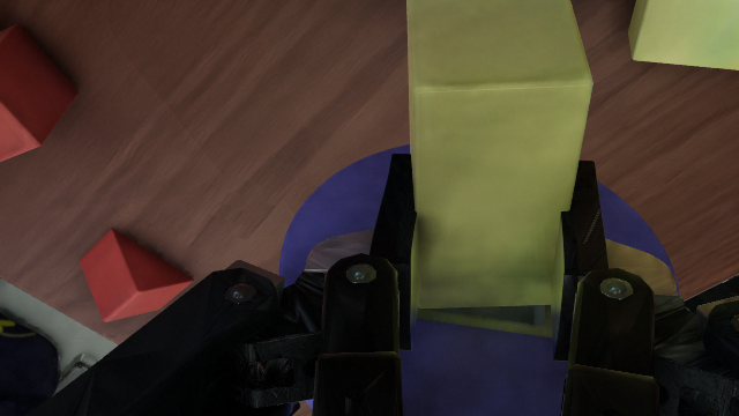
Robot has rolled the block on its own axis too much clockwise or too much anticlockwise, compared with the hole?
anticlockwise
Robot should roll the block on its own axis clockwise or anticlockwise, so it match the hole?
clockwise
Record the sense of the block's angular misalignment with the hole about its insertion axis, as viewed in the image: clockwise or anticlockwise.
anticlockwise
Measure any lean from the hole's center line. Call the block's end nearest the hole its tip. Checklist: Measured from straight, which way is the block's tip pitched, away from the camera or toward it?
The tip is pitched 6° away from the camera.
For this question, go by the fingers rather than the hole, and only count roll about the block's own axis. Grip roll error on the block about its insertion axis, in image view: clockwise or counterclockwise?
counterclockwise
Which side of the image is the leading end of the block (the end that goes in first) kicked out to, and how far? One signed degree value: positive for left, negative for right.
-4°
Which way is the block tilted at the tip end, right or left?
Right
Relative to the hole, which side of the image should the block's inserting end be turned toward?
Left
